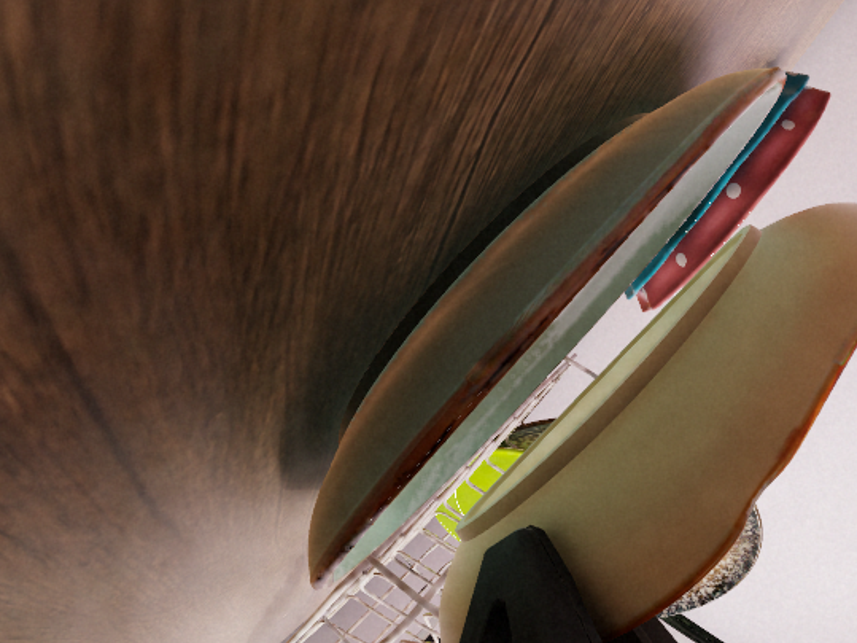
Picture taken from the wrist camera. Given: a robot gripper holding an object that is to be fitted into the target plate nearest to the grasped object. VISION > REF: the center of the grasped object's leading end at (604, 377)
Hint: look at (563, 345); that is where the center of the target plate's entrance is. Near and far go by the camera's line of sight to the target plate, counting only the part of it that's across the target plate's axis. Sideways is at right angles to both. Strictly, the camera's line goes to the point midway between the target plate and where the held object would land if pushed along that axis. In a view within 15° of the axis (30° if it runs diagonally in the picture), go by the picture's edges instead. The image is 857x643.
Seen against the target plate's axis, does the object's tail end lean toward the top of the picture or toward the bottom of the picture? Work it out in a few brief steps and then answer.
Leading end at (604, 377)
30 mm back along its center line: (670, 437)
If it were straight, that would be at (672, 435)
The difference has a component of 3.2 px toward the bottom of the picture
At about 3.0 px/mm, that's 3.2 / 3.0 = 1.1 mm
Its tail end leans asin(1.1 / 30) = 2° that way, so its leading end points toward the top of the picture
Answer: Down

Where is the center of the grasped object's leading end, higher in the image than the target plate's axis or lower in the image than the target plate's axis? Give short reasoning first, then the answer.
Leading end at (604, 377), target plate at (563, 345)
Gap along the axis ≈ 16.7 mm
Pushed straight in, it lands at (566, 344)
Its miss has a component of 2.5 px toward the top of the picture
Scale that way ≈ 3.11 px/mm
Offset = 2.5 / 3.11 = 0.8 mm
Answer: Higher
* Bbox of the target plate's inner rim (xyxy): [329, 86, 774, 574]
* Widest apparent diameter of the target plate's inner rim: 657 px
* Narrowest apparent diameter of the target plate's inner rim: 44 px
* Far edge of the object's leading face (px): (599, 373)
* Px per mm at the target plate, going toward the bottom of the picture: 3.2
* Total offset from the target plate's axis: 13.7 mm
